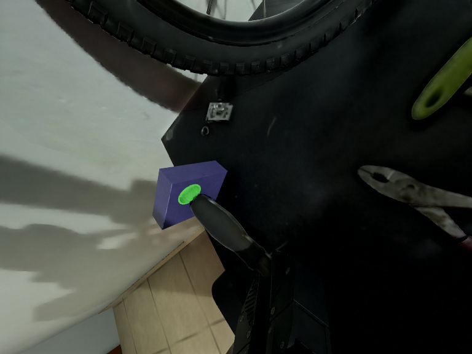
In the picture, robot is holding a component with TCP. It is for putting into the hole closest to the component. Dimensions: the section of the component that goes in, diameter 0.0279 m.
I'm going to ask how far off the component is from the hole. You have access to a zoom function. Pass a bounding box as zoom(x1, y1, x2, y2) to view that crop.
zoom(140, 150, 260, 270)
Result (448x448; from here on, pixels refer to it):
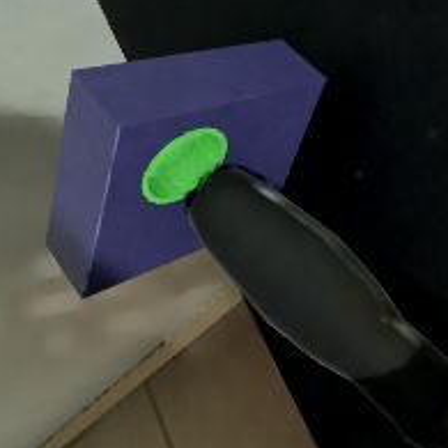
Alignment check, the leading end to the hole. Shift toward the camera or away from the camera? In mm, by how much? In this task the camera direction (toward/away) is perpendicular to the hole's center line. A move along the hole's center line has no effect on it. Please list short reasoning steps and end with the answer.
Leading end at (210, 189), hole at (186, 166)
Gap along the axis ≈ 6.9 mm
Pushed straight in, it lands at (199, 176)
Its miss has a component of 16.2 px away from the camera
Scale that way ≈ 1.56 px/mm
Offset = 16.2 / 1.56 = 10.4 mm
So: toward, 10.4 mm
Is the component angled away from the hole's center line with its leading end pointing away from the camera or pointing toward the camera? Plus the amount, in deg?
0°
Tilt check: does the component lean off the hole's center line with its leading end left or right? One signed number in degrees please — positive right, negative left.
-3
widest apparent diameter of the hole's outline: 87 px
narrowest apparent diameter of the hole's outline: 47 px
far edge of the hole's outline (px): (200, 183)
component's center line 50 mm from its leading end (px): (306, 286)
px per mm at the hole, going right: 3.1
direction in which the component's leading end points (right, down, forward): [-0.71, -0.55, 0.44]
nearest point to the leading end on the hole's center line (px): (197, 179)
